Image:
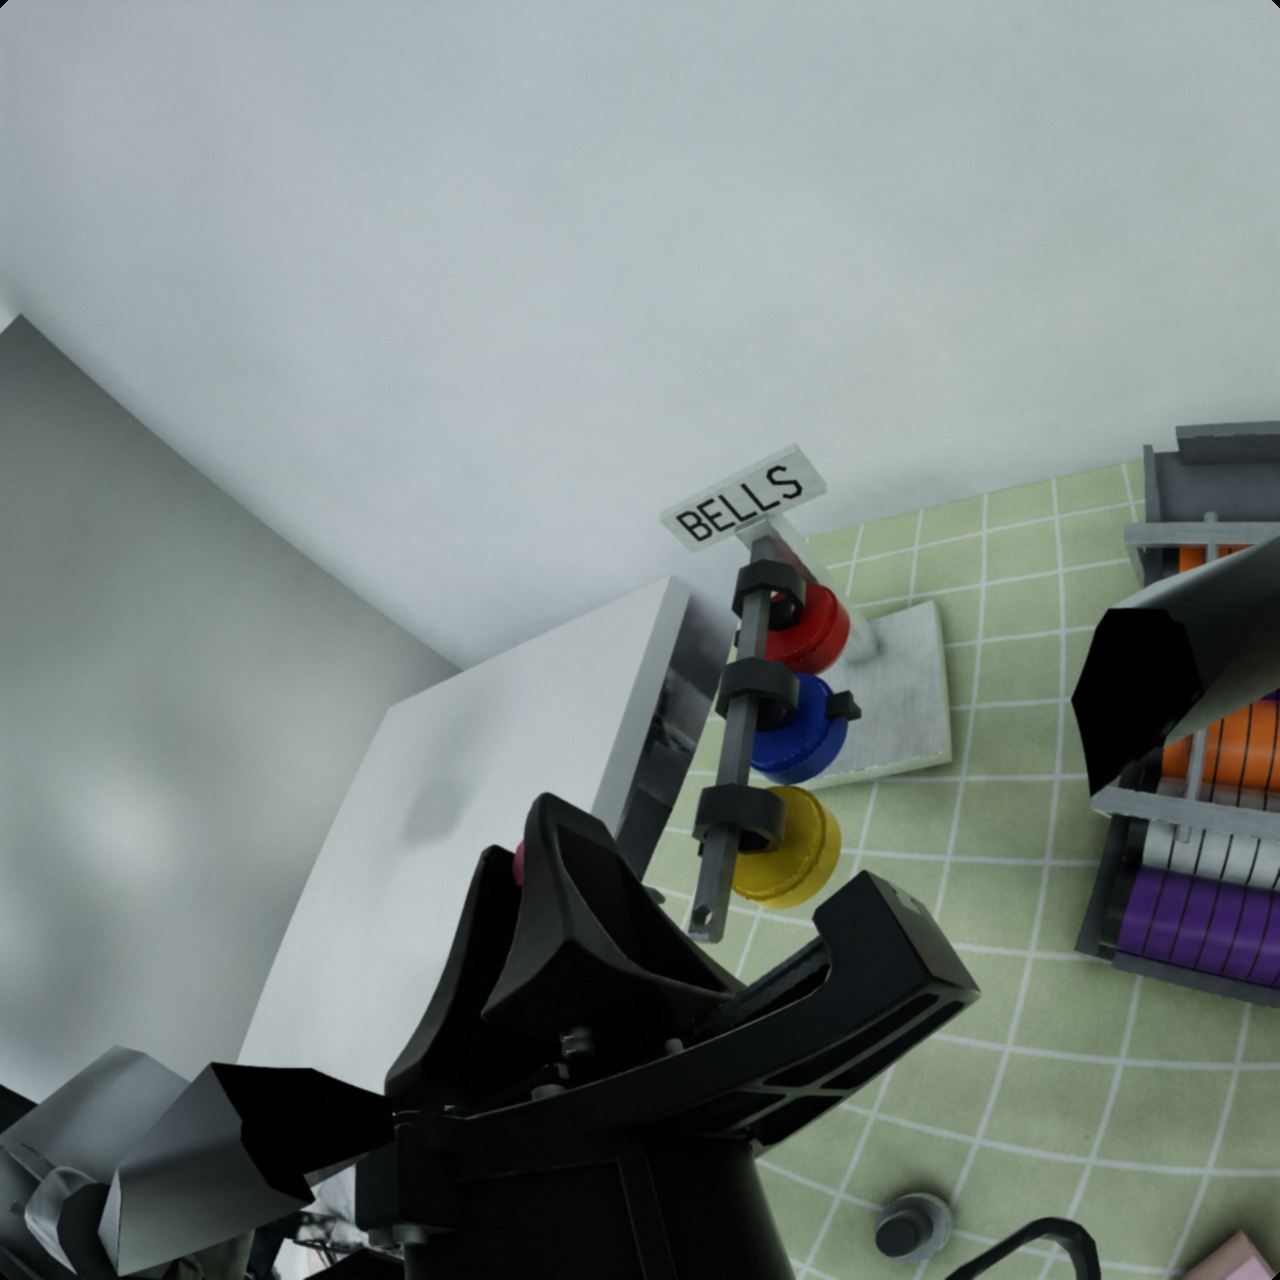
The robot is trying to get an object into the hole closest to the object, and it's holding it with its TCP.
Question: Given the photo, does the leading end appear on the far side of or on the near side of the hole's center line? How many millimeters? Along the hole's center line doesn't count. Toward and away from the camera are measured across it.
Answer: 2 mm to the far side
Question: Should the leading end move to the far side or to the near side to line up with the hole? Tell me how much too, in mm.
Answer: 2 mm to the near side
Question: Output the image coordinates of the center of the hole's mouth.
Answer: (701, 915)
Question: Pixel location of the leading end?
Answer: (663, 900)
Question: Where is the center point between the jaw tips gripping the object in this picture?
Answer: (538, 837)
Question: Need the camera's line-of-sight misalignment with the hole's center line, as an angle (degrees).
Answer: 41
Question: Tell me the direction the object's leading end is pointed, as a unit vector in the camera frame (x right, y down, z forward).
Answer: [0.72, 0.46, 0.51]
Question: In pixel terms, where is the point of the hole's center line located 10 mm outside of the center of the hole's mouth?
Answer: (682, 906)
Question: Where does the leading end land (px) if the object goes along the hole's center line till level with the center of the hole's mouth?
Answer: (695, 914)
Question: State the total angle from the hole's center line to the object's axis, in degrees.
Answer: 7
